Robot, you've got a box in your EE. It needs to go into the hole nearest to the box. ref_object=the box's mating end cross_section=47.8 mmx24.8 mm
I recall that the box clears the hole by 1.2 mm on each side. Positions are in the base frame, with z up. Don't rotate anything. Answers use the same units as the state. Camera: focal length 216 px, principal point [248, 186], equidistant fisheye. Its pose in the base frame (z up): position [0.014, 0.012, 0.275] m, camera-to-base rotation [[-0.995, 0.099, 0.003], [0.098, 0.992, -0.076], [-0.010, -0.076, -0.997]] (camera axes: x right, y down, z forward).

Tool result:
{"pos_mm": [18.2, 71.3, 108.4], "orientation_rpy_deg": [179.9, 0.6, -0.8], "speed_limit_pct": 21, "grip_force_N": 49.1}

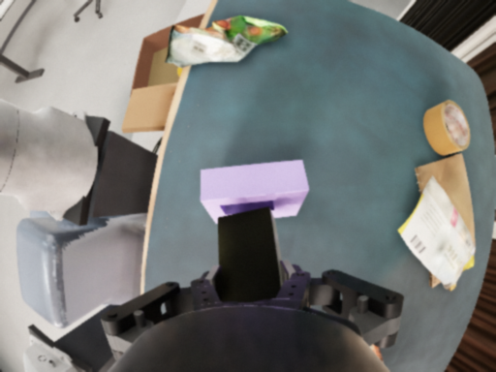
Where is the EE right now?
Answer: [18.2, 71.3, 108.4]
